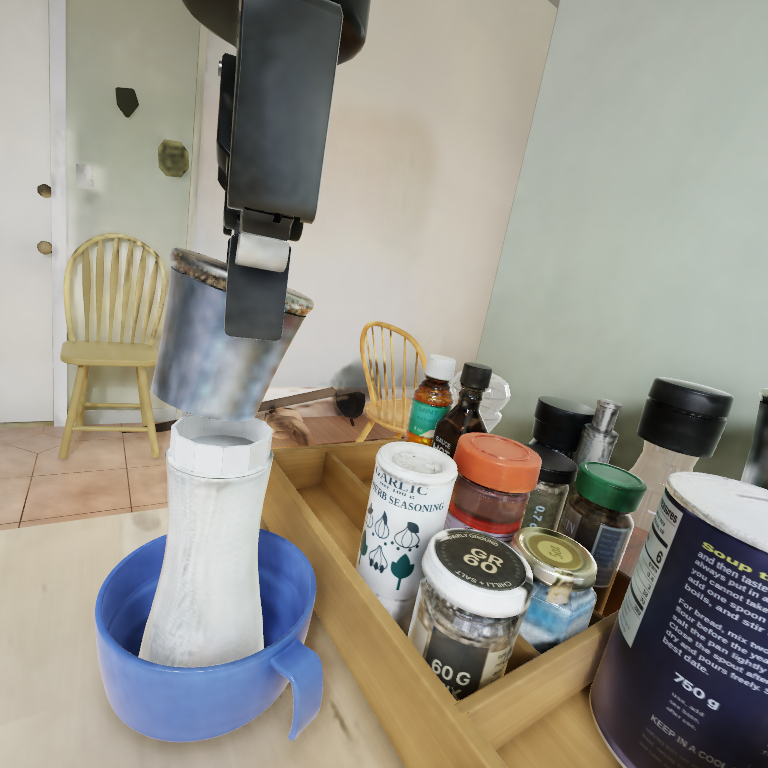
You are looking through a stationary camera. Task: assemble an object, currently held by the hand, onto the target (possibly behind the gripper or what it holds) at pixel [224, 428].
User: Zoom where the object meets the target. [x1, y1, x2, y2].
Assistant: [110, 310, 340, 540]
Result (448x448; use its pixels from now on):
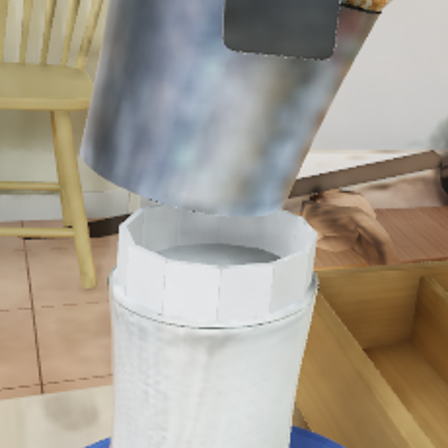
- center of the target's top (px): (222, 229)
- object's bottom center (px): (187, 175)
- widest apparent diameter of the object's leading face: 212 px
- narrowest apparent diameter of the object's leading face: 62 px
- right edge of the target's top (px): (317, 233)
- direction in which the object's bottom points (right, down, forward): [-0.37, 0.92, 0.15]
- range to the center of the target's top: 21.3 cm
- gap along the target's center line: 8.9 mm
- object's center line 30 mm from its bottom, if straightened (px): (197, 55)
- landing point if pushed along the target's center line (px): (184, 209)

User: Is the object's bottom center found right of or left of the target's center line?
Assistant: left

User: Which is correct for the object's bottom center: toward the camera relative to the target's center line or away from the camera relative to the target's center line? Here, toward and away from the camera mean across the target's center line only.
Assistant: away

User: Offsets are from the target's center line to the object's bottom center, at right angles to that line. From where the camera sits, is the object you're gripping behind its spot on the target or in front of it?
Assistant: Behind
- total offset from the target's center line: 15.1 mm
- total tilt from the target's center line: 12°
